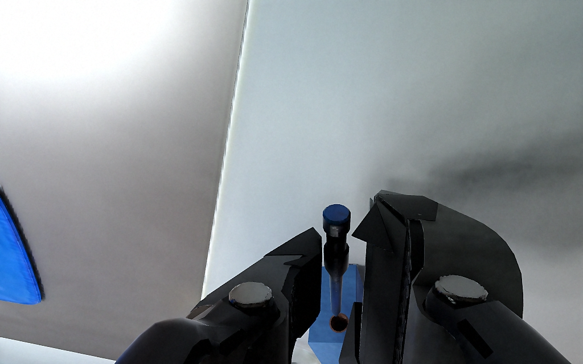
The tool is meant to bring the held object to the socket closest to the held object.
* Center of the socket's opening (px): (339,322)
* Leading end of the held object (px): (335,314)
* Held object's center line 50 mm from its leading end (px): (336,226)
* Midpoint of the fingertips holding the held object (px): (336,257)
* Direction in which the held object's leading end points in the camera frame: [0.08, 0.78, 0.62]
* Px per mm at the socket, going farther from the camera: 2.4
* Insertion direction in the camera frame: [0.31, 0.71, 0.63]
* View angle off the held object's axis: 30°
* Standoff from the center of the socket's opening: 7.1 mm
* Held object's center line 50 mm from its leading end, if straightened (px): (298,236)
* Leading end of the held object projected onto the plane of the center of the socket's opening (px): (339,322)
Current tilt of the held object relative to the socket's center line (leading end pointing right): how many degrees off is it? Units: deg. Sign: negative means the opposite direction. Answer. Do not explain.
-13
